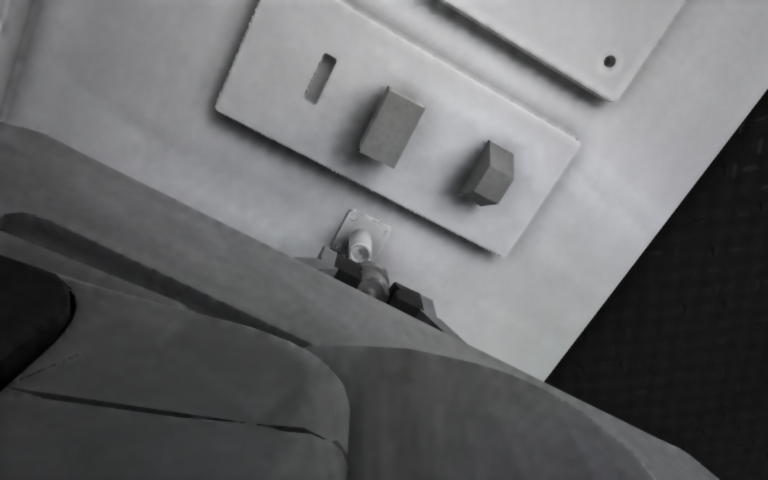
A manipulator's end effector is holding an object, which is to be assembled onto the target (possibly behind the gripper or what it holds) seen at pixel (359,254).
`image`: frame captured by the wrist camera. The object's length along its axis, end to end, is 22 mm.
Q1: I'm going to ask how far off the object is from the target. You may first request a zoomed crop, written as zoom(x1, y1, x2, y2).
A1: zoom(310, 220, 420, 330)
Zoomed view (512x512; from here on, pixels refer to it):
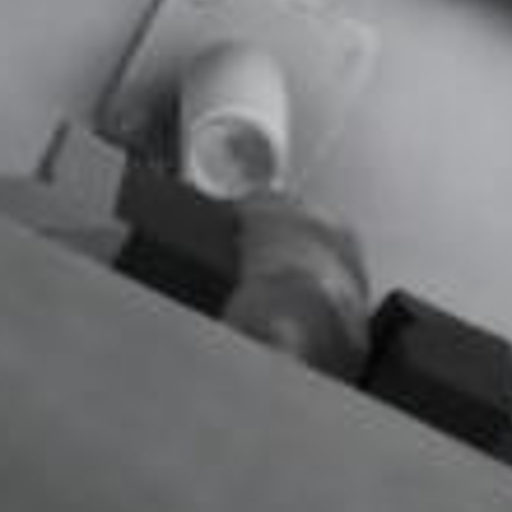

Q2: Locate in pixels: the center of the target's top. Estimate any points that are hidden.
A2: [232, 161]

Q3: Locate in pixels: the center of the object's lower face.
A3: [274, 283]

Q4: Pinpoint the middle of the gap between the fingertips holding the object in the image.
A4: [266, 325]

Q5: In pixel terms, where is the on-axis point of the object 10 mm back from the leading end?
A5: [273, 331]

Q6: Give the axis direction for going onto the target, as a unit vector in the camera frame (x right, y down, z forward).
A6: [-0.03, -0.36, 0.93]

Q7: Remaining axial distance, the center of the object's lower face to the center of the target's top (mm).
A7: 1.4 mm

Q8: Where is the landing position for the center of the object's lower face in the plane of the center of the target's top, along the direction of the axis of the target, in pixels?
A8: [274, 275]

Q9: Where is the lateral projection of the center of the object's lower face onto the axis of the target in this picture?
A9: [232, 168]

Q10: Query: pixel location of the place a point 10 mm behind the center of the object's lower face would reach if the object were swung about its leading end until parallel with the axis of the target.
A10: [274, 343]

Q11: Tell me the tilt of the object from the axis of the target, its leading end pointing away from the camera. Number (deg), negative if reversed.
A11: 5

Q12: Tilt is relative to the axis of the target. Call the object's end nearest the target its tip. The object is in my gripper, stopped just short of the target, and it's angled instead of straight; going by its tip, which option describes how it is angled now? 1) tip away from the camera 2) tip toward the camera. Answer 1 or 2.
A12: 1

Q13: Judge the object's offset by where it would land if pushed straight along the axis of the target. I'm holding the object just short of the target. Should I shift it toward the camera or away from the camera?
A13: I should shift it toward the camera.

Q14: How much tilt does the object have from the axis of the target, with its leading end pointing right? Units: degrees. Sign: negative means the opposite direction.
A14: 0
